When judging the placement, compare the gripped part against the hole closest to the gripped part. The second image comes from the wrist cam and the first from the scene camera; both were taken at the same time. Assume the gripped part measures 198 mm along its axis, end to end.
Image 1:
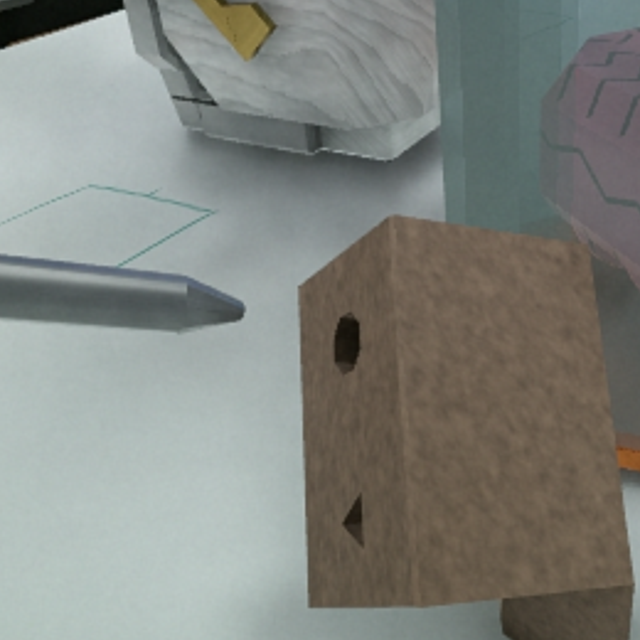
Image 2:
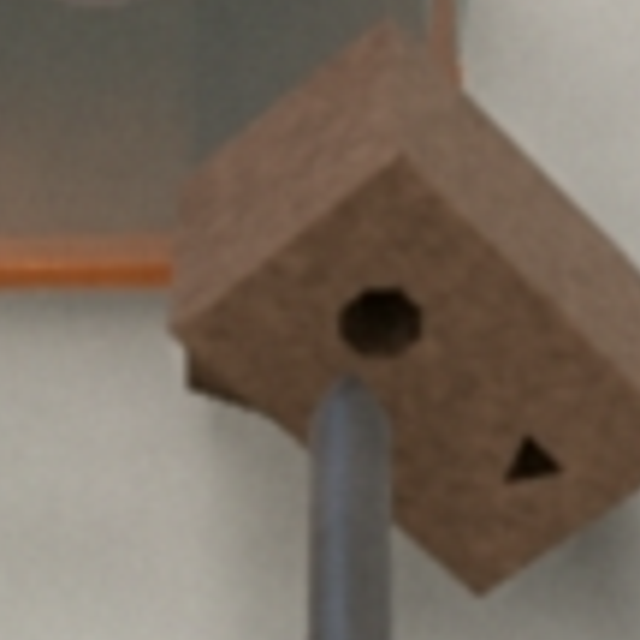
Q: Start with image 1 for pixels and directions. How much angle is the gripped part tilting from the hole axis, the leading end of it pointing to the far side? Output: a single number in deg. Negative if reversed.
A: -1
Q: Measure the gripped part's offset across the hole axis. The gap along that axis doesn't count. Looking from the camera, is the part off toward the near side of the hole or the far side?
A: Far side
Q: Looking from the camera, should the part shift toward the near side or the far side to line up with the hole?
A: Near side
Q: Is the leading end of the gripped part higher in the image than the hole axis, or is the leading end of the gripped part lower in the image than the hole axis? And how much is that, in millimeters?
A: 3 mm higher
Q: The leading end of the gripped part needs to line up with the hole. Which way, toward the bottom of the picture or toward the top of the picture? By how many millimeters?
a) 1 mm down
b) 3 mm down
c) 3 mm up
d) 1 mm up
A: b
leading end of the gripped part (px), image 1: (243, 310)
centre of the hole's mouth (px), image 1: (346, 343)
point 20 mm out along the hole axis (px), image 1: (171, 331)
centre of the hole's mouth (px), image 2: (381, 323)
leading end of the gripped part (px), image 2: (349, 382)
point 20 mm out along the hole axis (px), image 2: (388, 455)
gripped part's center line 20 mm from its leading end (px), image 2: (349, 527)
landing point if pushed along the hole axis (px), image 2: (346, 307)
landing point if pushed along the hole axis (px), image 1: (341, 319)
